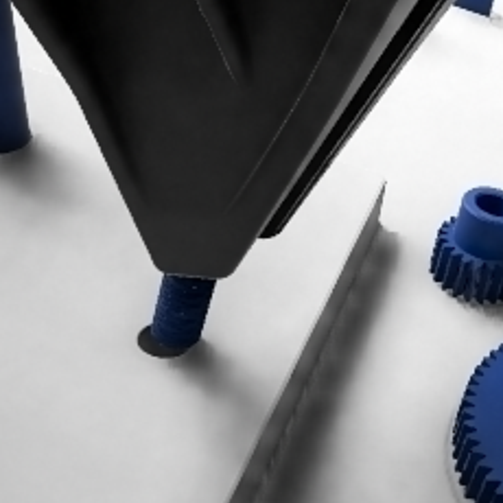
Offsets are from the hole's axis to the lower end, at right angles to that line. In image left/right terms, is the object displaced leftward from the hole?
No
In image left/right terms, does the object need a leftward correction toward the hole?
Yes
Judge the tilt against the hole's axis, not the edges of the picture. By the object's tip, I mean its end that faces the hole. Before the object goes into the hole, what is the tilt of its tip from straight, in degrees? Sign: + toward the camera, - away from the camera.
-6.4°
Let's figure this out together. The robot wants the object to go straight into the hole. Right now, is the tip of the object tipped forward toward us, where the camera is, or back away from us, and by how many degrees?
Back away from us, 6.4 degrees.
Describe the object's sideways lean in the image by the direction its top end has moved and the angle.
Right, 9.6°
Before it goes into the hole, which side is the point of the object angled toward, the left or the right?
It's angled toward the left.
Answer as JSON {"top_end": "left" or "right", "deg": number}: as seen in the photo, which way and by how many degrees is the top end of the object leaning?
{"top_end": "right", "deg": 9.6}
